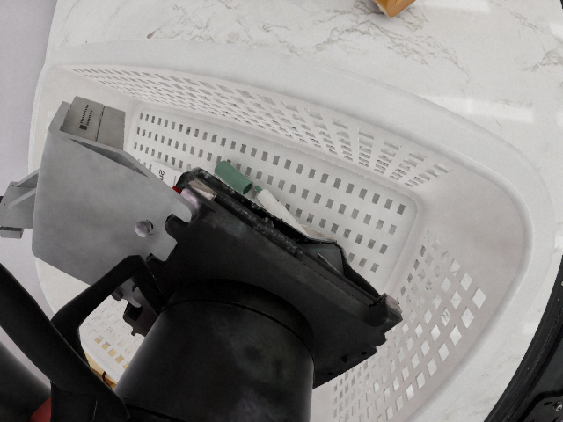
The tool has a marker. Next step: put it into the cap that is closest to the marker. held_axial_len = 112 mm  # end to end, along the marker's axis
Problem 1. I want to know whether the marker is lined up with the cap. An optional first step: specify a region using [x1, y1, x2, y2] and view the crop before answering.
[210, 150, 310, 250]
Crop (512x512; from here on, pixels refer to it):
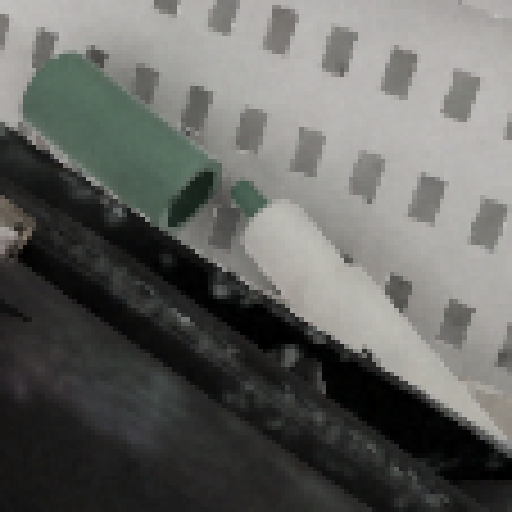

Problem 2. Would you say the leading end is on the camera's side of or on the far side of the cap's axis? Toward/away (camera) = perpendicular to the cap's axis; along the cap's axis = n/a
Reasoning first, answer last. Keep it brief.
Leading end at (237, 185), cap at (191, 198)
Gap along the axis ≈ 3.2 mm
Pushed straight in, it lands at (221, 172)
Its miss has a component of 7.3 px away from the camera
Scale that way ≈ 2.39 px/mm
Offset = 7.3 / 2.39 = 3.1 mm
Answer: far side

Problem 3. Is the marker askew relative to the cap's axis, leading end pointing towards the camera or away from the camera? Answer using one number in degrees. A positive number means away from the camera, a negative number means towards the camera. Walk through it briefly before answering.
If it were straight, the marker would be seen about 70° from end-on
It's seen about 60° from end-on
Its back end leans 70 - 60 = 10° towards the camera, so its leading end points away from the camera
Answer: 10

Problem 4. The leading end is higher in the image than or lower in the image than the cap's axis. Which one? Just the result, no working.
higher

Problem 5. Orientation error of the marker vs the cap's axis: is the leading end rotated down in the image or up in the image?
up

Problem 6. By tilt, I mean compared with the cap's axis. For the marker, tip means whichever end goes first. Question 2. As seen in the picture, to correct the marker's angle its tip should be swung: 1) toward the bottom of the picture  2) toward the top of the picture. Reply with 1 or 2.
1
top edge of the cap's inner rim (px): (213, 171)
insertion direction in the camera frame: [-0.77, -0.61, 0.21]
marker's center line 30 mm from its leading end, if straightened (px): (395, 309)
